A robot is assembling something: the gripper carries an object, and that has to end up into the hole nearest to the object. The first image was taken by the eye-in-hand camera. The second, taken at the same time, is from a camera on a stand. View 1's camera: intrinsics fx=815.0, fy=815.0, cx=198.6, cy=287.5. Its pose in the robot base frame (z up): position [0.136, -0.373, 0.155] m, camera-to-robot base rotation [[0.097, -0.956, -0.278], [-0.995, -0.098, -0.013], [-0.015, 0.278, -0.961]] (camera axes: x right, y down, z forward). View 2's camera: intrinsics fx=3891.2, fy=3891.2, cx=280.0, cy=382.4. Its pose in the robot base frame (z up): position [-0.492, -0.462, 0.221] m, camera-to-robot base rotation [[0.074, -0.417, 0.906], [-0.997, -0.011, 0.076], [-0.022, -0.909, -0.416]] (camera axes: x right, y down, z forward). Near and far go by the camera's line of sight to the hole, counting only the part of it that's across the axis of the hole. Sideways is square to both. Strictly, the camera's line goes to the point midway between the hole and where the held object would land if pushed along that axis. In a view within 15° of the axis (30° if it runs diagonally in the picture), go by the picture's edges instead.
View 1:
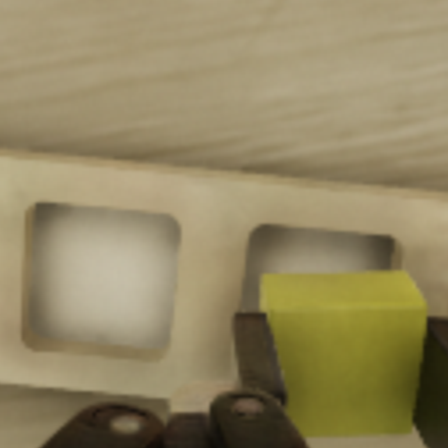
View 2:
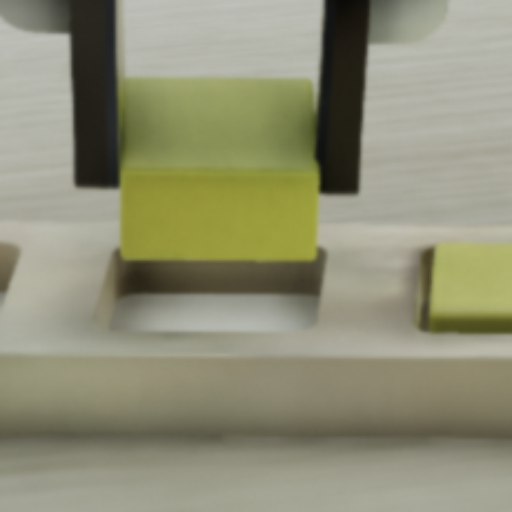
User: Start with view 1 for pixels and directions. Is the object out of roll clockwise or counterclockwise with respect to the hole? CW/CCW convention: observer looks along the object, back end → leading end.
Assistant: Counterclockwise

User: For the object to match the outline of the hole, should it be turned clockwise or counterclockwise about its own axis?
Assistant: Clockwise

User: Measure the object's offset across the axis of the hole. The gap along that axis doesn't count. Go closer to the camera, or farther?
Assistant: Closer.

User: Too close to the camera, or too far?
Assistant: Too far.

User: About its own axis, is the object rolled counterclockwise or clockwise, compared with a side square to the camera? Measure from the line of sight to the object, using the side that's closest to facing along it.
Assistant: Clockwise

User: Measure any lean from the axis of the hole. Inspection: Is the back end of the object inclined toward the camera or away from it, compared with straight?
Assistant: The back end is inclined 9° away from the camera.

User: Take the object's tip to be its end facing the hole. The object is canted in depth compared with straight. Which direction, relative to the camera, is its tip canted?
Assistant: Toward the camera

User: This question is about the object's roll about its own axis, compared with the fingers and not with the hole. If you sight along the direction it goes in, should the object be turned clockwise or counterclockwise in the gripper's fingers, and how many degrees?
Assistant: Clockwise, 2 degrees

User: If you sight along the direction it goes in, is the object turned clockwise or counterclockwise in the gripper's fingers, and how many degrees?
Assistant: Counterclockwise, 2 degrees

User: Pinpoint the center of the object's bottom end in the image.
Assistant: x=329, y=335

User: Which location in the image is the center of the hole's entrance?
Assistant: x=317, y=305

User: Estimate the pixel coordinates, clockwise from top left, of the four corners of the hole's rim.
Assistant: x=249, y=221, x=406, y=237, x=380, y=384, x=232, y=370

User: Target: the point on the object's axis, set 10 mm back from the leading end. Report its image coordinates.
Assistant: x=338, y=358

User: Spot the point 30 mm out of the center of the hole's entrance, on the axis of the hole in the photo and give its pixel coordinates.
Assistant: x=336, y=351

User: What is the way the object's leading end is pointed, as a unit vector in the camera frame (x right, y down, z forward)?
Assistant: [-0.03, -0.42, 0.91]

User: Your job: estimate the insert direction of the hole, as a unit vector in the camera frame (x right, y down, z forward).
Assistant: [0.01, -0.28, 0.96]

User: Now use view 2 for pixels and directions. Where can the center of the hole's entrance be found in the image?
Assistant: x=212, y=286

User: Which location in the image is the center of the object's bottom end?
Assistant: x=216, y=213

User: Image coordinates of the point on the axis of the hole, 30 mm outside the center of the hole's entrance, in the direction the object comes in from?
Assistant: x=206, y=111

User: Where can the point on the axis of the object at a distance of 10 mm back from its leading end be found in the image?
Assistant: x=218, y=158

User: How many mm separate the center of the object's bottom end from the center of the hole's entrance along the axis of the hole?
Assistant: 14 mm

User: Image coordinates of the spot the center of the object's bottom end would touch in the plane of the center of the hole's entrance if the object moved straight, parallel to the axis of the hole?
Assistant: x=219, y=291

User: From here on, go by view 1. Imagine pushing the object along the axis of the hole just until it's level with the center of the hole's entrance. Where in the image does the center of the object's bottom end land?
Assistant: x=321, y=315
